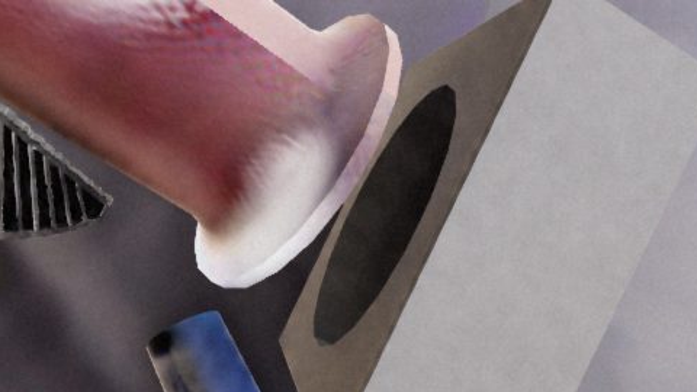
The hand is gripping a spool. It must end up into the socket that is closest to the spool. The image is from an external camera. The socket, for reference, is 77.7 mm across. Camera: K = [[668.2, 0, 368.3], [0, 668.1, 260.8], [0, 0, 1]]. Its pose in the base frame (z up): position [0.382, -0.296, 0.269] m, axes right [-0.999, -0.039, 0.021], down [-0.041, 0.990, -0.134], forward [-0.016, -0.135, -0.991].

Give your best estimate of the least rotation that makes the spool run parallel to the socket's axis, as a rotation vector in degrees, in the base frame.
[6, 17, 3]
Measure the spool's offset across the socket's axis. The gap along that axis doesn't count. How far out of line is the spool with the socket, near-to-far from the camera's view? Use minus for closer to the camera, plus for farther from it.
-5 mm
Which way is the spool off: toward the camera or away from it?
Toward the camera, 5 mm.
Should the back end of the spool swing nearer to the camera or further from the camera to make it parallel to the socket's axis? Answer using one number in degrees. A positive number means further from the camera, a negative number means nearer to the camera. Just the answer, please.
17
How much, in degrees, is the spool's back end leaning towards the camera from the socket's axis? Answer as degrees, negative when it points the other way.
17
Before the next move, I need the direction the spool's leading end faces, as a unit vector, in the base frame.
[-0.75, 0.34, -0.57]
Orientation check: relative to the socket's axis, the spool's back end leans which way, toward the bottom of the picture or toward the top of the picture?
Up
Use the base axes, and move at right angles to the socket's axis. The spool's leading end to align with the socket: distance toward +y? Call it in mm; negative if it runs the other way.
3
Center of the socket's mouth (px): (377, 214)
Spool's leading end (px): (293, 152)
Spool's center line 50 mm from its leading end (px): (114, 31)
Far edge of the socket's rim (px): (354, 201)
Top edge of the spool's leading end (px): (374, 23)
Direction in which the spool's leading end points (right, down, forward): [0.72, 0.44, 0.53]
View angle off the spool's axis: 68°
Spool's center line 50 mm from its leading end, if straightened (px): (105, 56)
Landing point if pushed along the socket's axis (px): (389, 200)
